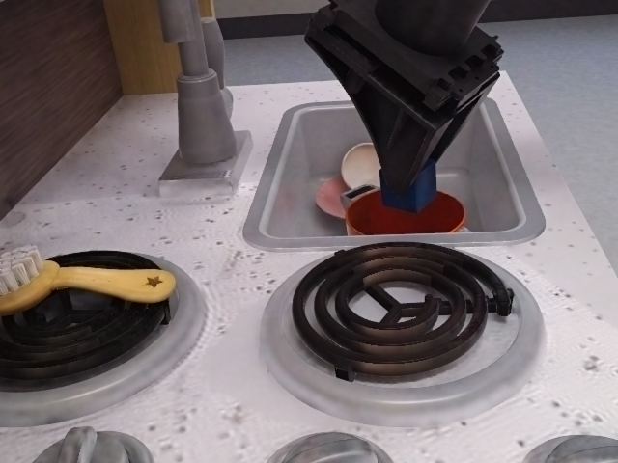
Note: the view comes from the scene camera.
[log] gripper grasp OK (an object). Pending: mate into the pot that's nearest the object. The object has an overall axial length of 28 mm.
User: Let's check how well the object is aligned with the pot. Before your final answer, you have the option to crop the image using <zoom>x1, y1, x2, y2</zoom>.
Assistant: <zoom>290, 100, 520, 330</zoom>
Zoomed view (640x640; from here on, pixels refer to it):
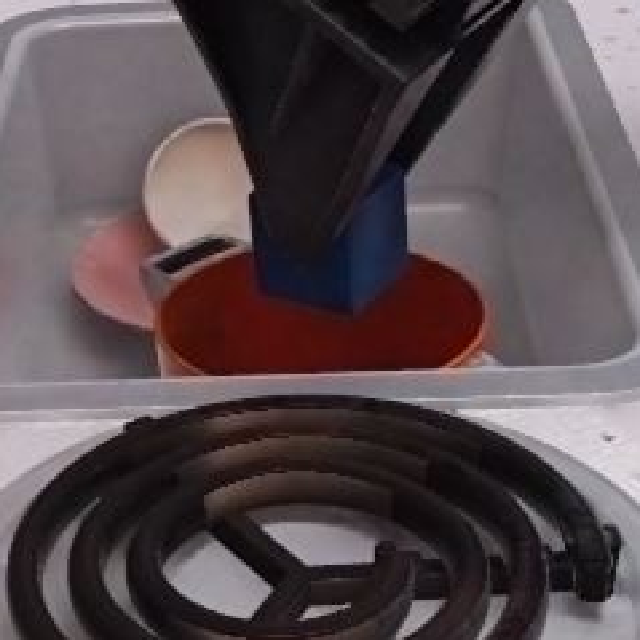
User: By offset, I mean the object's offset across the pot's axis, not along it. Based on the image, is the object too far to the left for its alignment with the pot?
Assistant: No
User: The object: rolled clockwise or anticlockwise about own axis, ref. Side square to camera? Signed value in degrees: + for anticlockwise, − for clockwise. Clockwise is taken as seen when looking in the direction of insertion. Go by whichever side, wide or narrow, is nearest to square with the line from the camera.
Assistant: -33
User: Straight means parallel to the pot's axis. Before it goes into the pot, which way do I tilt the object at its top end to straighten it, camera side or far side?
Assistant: Far side
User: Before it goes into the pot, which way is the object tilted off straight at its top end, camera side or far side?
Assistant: Camera side
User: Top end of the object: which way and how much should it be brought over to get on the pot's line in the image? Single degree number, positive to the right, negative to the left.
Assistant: 3°
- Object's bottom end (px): (333, 281)
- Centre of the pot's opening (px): (319, 312)
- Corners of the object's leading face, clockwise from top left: (254, 296), (313, 245), (411, 267), (353, 320)
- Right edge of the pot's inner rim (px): (483, 308)
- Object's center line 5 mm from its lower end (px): (331, 264)
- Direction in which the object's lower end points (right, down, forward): [0.13, 0.85, 0.52]
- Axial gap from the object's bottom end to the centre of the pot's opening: 11.0 mm
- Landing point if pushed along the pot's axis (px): (333, 321)
